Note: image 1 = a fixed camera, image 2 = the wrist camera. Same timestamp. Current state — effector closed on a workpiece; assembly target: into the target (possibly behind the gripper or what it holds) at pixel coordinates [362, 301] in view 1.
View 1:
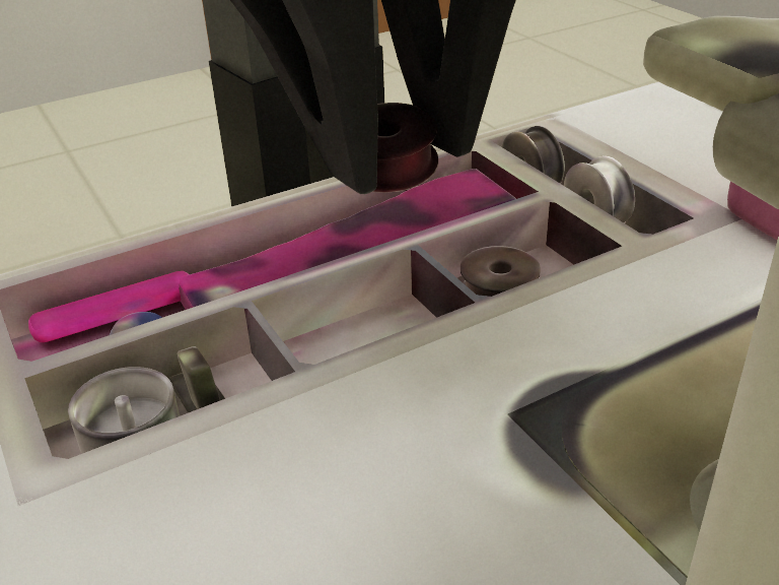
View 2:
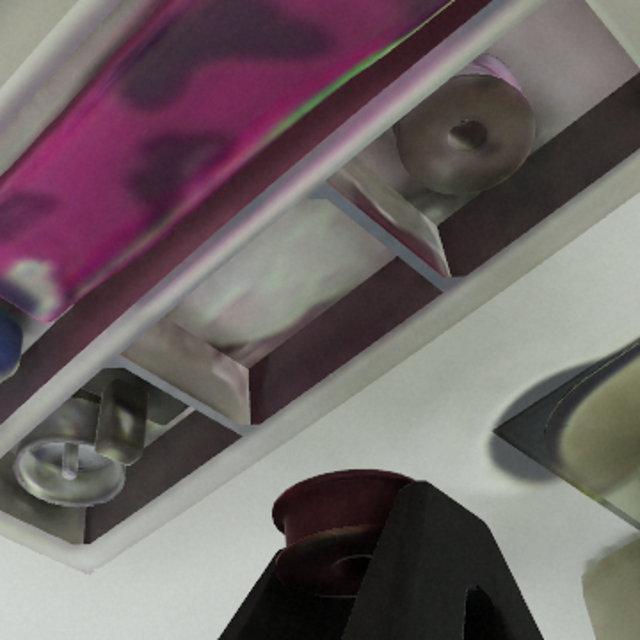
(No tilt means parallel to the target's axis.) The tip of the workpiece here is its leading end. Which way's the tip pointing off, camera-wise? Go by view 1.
Away from the camera.
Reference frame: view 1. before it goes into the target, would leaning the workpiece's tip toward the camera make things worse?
no
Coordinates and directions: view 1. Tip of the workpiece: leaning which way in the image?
Right
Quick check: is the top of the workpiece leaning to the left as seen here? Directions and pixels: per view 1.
Yes.
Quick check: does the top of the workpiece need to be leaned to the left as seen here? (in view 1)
No.
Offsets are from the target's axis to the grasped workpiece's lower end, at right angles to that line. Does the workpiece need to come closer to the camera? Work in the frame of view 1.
No.
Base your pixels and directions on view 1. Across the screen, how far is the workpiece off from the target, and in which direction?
7 mm to the right
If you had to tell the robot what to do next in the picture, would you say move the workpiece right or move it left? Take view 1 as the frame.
I'd say move it left.
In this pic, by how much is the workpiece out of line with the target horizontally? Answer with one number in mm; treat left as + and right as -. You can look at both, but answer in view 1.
-7 mm
